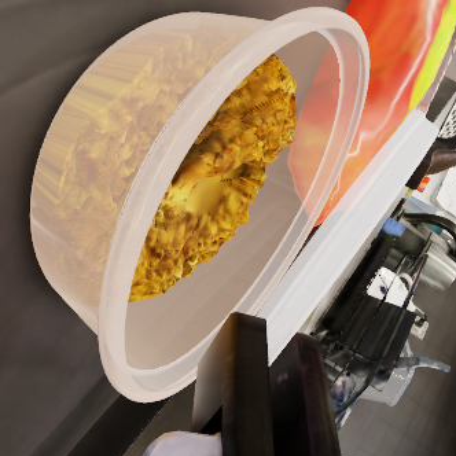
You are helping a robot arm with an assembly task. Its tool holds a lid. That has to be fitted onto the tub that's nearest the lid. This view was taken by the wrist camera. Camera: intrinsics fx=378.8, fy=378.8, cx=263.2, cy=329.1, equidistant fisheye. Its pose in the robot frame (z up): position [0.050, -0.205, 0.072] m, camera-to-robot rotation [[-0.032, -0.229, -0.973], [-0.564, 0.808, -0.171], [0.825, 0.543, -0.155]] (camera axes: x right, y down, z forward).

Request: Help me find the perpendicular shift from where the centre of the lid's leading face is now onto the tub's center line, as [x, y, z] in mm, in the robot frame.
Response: [25.7, 9.5, 0.0]
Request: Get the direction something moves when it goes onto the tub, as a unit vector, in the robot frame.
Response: [0.00, 0.00, -1.00]
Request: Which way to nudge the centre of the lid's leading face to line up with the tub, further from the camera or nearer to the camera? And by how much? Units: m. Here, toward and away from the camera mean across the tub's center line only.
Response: 0.0274 m nearer
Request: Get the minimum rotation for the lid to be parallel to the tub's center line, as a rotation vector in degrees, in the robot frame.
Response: [2, 7, 0]
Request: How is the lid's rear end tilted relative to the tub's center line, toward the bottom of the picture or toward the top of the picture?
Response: down
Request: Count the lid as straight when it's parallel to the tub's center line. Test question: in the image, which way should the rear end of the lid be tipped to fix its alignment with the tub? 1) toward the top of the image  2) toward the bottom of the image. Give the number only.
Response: 1
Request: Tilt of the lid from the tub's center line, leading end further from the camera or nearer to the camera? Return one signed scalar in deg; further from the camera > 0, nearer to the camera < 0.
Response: -6
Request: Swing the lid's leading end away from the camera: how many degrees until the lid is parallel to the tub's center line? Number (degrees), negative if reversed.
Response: 6
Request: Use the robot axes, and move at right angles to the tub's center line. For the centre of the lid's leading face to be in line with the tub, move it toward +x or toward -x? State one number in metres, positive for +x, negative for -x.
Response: 0.0257
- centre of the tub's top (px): (271, 226)
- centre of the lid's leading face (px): (314, 258)
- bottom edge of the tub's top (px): (175, 395)
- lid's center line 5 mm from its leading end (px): (326, 267)
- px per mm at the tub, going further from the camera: 1.0
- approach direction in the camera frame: [-0.83, -0.54, 0.15]
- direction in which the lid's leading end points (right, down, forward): [-0.80, -0.60, 0.04]
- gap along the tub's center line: 0.0109 m
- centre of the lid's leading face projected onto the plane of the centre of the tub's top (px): (287, 242)
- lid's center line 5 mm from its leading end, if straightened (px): (327, 265)
